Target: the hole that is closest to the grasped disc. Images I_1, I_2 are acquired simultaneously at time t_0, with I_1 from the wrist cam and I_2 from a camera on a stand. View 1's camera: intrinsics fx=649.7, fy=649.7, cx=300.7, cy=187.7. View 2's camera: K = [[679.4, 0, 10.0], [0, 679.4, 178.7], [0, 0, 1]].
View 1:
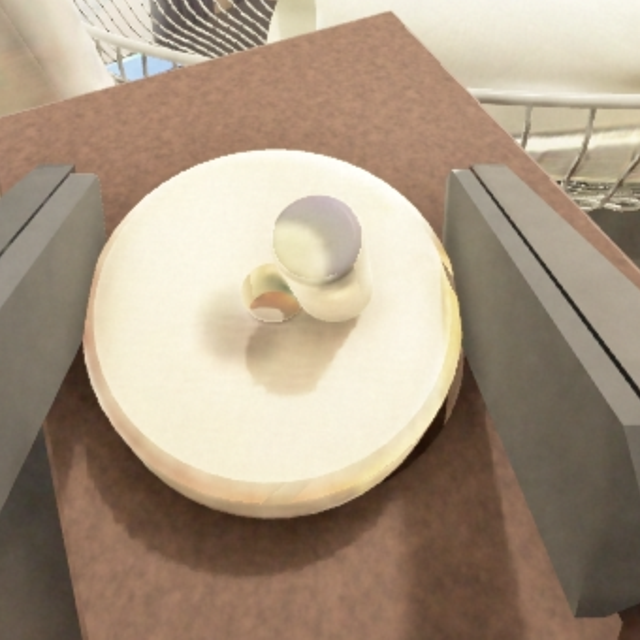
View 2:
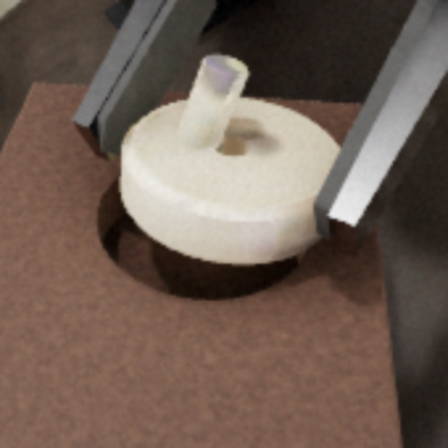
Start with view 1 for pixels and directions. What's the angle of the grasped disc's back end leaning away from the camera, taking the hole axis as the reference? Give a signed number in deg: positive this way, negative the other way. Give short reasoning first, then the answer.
If it were straight, the grasped disc would be seen about 29° from end-on
It's seen about 22° from end-on
Its back end leans 29 - 22 = 7° nearer to the camera, so its leading end points further from the camera
Answer: -7
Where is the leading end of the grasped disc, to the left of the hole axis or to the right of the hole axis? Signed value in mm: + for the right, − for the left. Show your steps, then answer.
Leading end at x=275, y=335, hole at x=302, y=332
Gap along the axis ≈ 5.2 mm
Pushed straight in, it lands at x=276, y=355
Its miss has a component of 26.6 px to the left
Scale that way ≈ 7.66 px/mm
Offset = 26.6 / 7.66 = 3.5 mm
Answer: -3.5
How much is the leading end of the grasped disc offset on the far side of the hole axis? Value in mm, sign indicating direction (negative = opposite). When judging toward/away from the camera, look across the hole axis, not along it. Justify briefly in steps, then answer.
View 1: leading end at x=275, y=335, hole at x=302, y=332
View 2: leading end at x=223, y=196, hole at x=199, y=218
Let g be the gap along the axis, d the offset away from view 1's camera, and s the offset to the right in view 1
s ≈ -3.5 mm
In view 1 it looks -0.3 mm out along the axis: 0.48 g + 0.88 d + 0.04 s = -0.3
In view 2 it looks 4.6 mm out along the axis: 0.7 g - 0.65 d + 0.29 s = 4.6
Solving: g = 5.2 mm, d = -3.0 mm
Answer: -3.0
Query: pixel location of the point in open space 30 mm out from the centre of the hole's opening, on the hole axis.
x=301, y=180
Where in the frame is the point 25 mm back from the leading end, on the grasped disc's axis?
x=271, y=230
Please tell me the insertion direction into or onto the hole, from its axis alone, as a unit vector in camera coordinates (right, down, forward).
[0.01, 0.66, 0.75]
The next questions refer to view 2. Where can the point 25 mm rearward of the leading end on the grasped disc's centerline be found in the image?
x=239, y=86
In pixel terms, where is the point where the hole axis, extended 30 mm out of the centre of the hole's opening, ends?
x=208, y=99
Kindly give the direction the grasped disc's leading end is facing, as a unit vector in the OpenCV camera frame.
[0.07, 0.81, 0.59]
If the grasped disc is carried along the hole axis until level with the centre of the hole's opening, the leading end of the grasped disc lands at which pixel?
x=221, y=215
